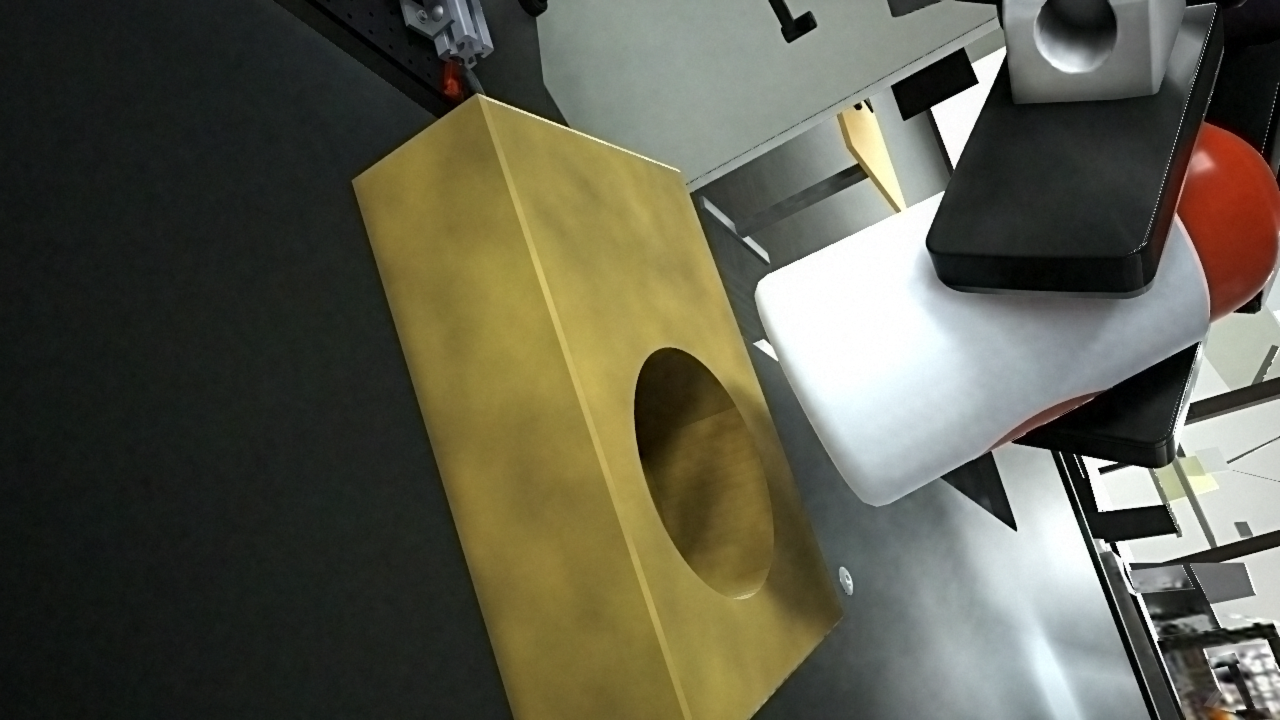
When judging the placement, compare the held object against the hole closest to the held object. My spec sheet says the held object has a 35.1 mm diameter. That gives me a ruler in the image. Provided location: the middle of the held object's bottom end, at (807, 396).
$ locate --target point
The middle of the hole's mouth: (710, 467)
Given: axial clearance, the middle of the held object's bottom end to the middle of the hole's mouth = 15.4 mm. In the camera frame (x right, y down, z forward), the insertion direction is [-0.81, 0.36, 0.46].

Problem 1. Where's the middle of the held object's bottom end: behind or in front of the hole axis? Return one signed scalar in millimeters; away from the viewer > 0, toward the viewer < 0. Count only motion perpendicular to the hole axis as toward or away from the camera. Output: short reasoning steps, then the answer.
Leading end at (807, 396), hole at (710, 467)
Gap along the axis ≈ 15.4 mm
Pushed straight in, it lands at (713, 431)
Its miss has a component of 15.4 px away from the viewer
Scale that way ≈ 2.97 px/mm
Offset = 15.4 / 2.97 = 5.2 mm
Final answer: 5.2
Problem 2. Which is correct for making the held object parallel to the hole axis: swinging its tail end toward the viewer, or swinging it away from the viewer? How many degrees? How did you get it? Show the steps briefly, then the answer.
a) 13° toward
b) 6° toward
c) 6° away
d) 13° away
If it were straight, the held object would be seen about 72° from end-on
It's seen about 85° from end-on
Its tail end leans 85 - 72 = 13° away from the viewer, so its leading end points toward the viewer
Final answer: a
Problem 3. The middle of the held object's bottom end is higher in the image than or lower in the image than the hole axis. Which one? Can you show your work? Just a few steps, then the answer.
Leading end at (807, 396), hole at (710, 467)
Gap along the axis ≈ 15.4 mm
Pushed straight in, it lands at (713, 431)
Its miss has a component of 33.0 px toward the top of the picture
Scale that way ≈ 6.98 px/mm
Offset = 33.0 / 6.98 = 4.7 mm
Final answer: Higher
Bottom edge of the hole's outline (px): (755, 593)
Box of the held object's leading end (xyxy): [748, 288, 866, 510]
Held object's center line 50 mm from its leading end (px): (1168, 216)
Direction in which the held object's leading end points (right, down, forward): [-0.86, 0.46, 0.24]
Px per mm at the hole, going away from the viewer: 3.1
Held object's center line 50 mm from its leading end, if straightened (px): (1214, 246)
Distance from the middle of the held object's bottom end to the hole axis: 7.0 mm
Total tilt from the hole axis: 15°
